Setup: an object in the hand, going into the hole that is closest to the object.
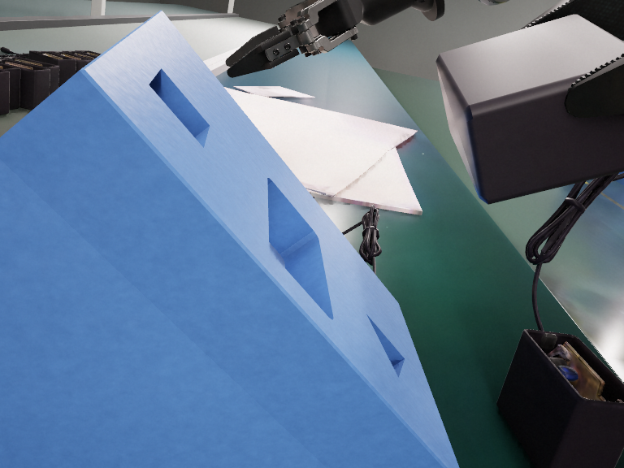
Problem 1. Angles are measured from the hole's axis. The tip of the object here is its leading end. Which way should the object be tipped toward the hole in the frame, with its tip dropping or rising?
dropping

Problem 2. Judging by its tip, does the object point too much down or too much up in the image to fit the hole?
up

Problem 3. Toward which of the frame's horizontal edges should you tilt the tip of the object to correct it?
Toward the bottom edge

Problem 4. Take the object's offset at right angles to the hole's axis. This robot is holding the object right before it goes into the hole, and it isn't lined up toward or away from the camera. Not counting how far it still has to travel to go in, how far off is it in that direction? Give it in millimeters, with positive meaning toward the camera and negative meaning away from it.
+2.4 mm

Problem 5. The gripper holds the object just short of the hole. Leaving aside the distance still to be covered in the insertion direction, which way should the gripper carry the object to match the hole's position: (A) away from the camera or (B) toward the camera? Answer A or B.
A

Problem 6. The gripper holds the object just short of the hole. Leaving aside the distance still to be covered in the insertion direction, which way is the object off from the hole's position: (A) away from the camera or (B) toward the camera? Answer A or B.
B

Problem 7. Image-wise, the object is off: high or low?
High

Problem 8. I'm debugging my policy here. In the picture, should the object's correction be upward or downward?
Downward
